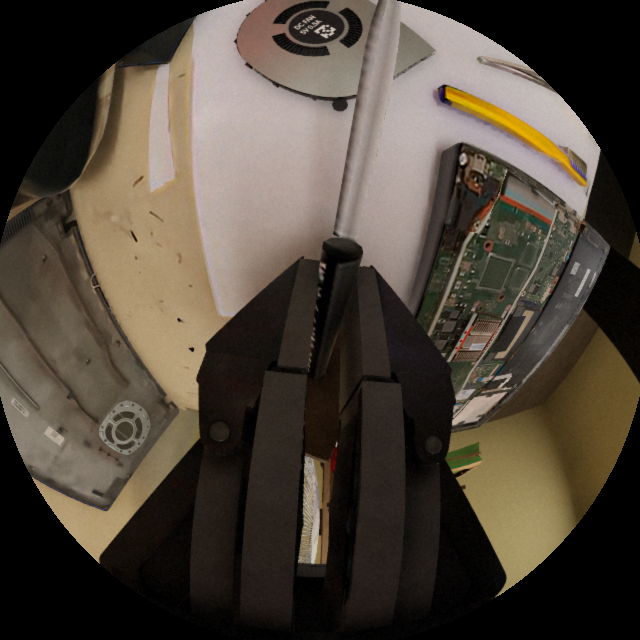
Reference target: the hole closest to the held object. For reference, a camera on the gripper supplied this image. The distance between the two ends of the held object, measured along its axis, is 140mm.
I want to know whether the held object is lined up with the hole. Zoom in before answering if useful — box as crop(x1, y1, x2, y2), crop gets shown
crop(270, 290, 370, 390)
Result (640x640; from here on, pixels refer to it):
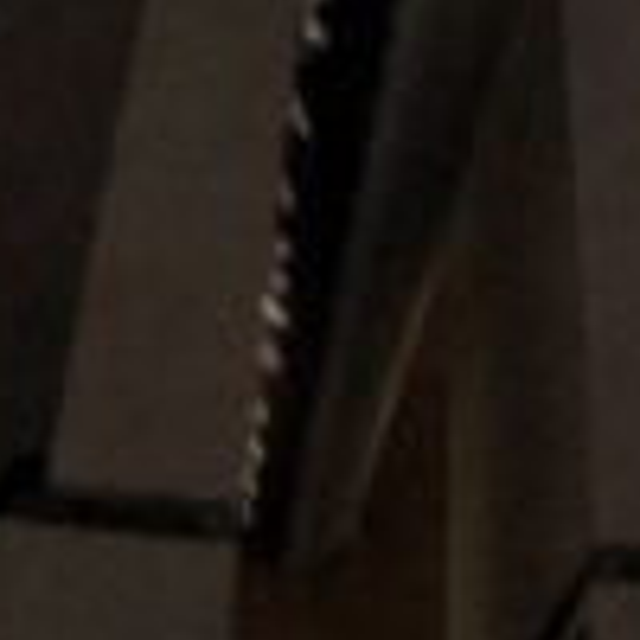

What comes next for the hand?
It's lined up and straight, so guide it straight in.
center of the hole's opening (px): (293, 507)
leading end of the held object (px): (289, 507)
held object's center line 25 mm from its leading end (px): (327, 333)
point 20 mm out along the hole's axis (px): (316, 381)
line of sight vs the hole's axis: 25°
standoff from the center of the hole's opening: 0.7 mm
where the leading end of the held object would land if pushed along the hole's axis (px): (289, 510)
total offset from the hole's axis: 0.5 mm
